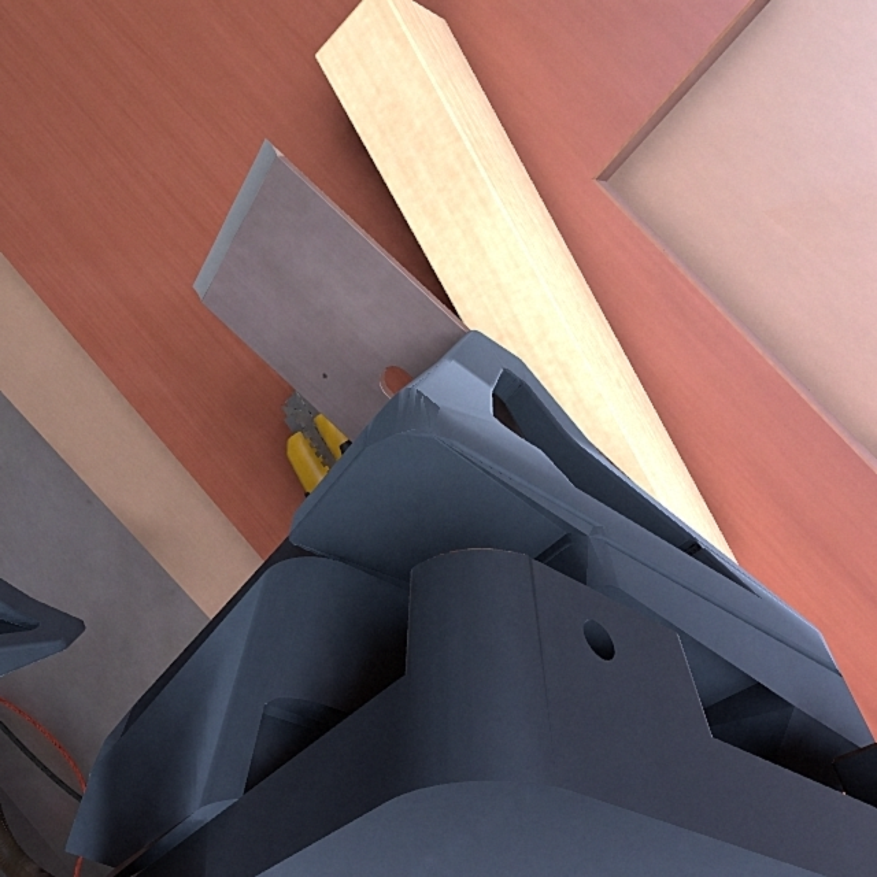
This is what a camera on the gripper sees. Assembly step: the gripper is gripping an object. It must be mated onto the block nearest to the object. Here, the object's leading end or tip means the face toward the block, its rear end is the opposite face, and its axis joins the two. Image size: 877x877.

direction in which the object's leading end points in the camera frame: [0.35, -0.39, 0.85]
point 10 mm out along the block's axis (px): (567, 453)
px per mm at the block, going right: 3.5
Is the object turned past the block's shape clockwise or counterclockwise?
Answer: counterclockwise
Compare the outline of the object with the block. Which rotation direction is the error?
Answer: Counterclockwise
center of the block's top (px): (577, 441)
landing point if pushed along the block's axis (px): (533, 416)
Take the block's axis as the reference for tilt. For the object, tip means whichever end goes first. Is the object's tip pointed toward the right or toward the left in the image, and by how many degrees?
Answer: Toward the left, 6.1°
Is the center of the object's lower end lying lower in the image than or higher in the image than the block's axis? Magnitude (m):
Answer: higher, 0.0055 m
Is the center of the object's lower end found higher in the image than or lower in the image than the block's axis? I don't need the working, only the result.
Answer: higher
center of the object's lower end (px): (485, 459)
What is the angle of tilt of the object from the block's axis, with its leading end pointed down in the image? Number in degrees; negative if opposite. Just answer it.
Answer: -3.7
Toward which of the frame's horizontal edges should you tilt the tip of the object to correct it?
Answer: Toward the bottom edge
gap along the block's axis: 0.0363 m
